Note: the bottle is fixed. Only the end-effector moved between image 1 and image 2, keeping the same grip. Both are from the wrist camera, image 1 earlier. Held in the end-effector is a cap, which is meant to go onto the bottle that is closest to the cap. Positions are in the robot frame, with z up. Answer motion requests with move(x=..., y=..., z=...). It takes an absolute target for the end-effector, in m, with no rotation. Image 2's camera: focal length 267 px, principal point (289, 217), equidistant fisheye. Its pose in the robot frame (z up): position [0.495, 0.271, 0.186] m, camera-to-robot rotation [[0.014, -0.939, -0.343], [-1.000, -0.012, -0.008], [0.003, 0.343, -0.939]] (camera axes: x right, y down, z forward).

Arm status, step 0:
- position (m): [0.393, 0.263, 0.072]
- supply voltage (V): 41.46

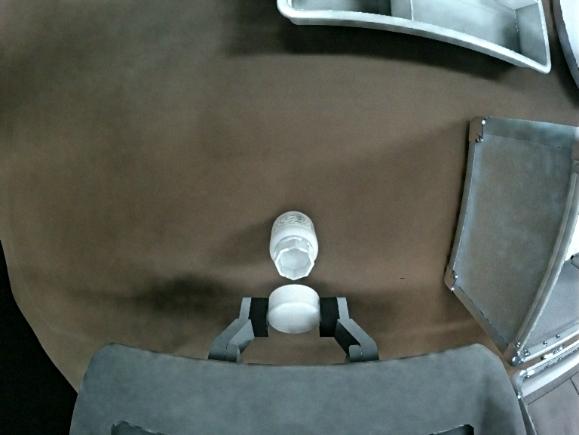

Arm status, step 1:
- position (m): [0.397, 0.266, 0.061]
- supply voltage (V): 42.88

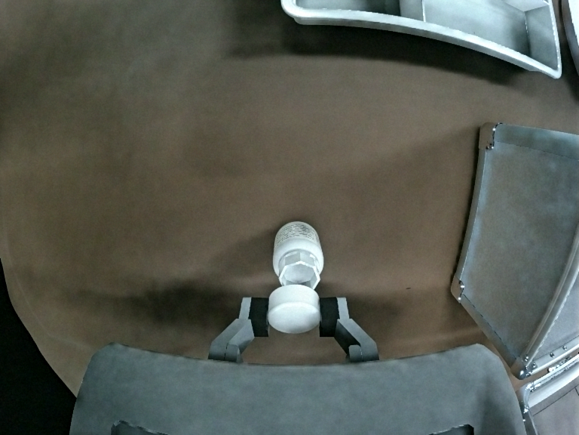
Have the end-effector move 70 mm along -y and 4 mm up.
move(x=0.397, y=0.196, z=0.065)
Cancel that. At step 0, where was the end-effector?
[0.393, 0.263, 0.072]
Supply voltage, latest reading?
42.88 V
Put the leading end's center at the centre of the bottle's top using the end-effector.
move(x=0.409, y=0.263, z=0.055)
